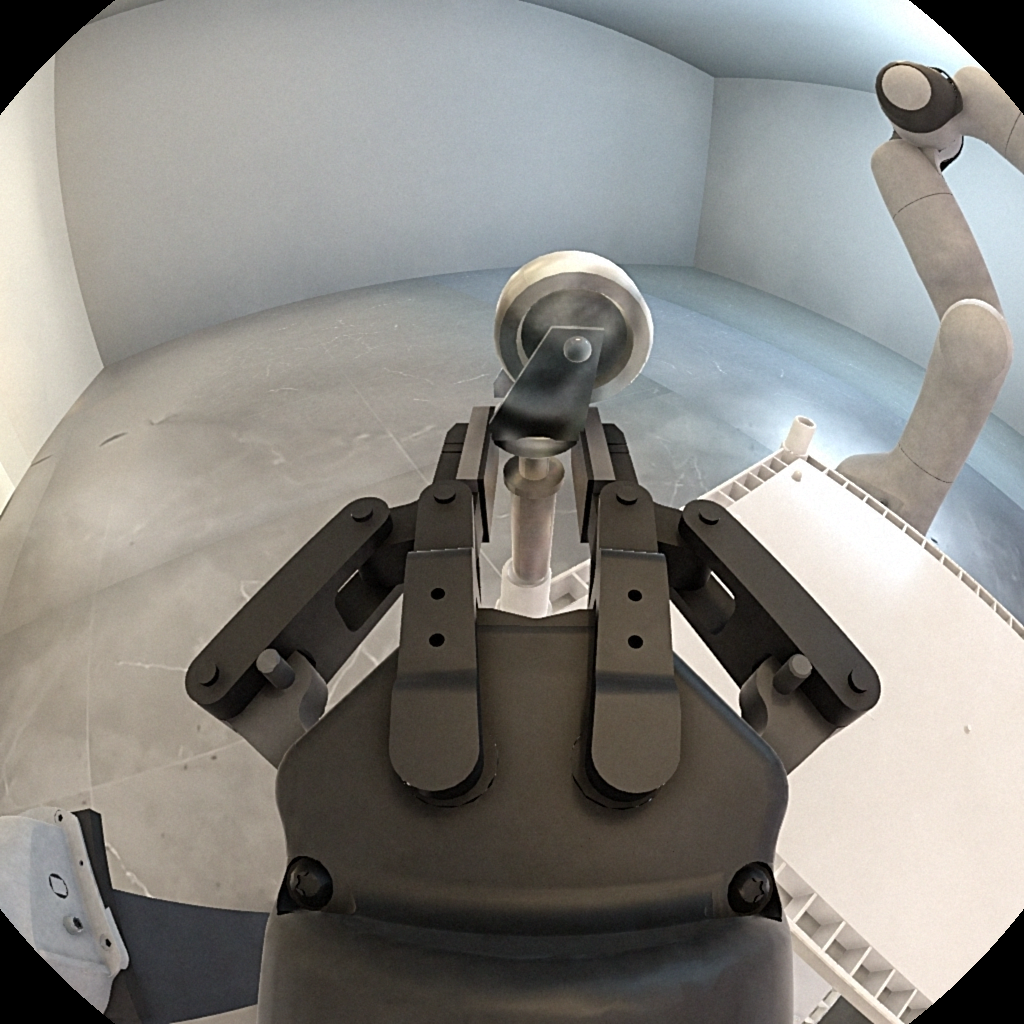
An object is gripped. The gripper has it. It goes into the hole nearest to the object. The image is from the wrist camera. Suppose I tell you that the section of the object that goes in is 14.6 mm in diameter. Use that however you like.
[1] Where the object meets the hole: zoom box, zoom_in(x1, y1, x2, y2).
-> zoom_in(430, 430, 610, 610)
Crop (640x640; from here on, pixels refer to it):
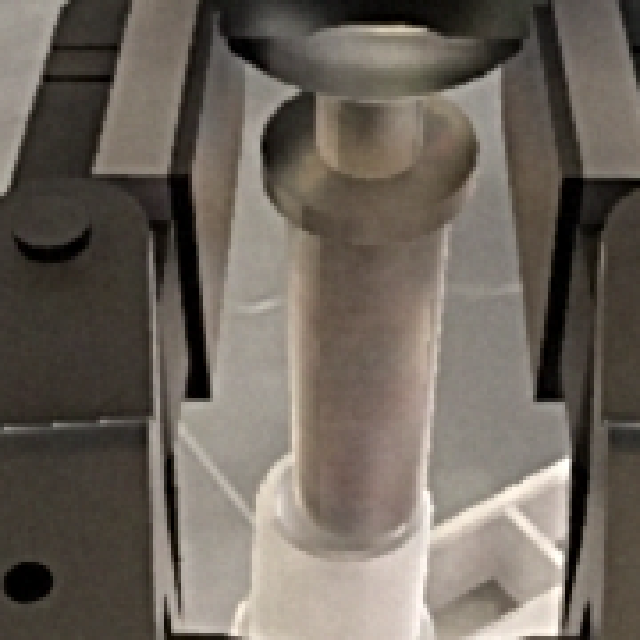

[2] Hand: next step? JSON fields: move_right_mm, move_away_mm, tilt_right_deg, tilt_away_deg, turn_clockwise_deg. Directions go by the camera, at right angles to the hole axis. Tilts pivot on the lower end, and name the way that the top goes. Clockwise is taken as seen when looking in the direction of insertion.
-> {"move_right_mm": -1.6, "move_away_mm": 1.6, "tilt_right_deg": 1, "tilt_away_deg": 7, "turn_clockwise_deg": 0}
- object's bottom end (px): (359, 496)
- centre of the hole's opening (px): (344, 498)
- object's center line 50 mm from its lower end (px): (378, 172)
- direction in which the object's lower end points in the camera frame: [0.00, 0.67, 0.74]
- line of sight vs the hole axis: 42 deg
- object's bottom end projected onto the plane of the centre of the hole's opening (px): (357, 510)
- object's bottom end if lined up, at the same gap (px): (345, 484)
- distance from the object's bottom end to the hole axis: 2.3 mm
